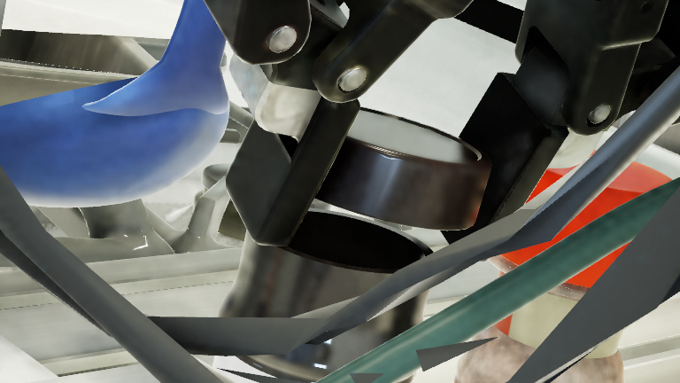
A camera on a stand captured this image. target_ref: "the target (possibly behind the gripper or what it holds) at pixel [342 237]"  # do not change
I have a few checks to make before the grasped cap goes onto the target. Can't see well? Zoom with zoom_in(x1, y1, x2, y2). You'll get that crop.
zoom_in(190, 23, 550, 383)
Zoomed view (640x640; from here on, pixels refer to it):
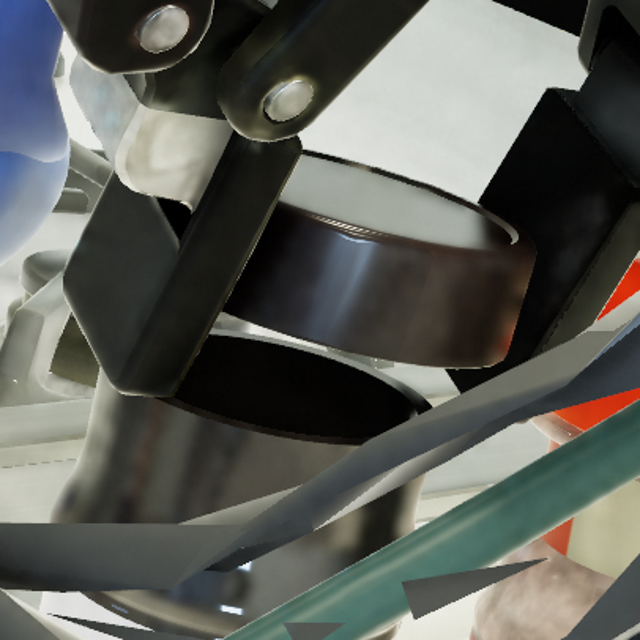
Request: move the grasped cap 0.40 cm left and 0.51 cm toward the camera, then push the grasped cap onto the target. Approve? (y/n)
No. Tilt the grasped cap's top 4° left and 2° toward the camera, pivoting on its leading end. Then make that move, and slide it straight on.
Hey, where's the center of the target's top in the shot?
[271, 382]
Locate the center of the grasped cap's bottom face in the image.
[322, 302]
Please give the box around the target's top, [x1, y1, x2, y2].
[101, 325, 438, 444]
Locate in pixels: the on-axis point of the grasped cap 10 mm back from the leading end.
[345, 222]
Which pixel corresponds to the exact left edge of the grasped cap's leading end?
[139, 251]
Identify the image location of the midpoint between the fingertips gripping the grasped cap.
[289, 375]
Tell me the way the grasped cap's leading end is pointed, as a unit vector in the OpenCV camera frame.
[-0.26, 0.94, 0.22]
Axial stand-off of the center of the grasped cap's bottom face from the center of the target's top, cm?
0.94 cm
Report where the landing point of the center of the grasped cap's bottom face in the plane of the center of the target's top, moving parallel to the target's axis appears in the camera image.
[306, 377]
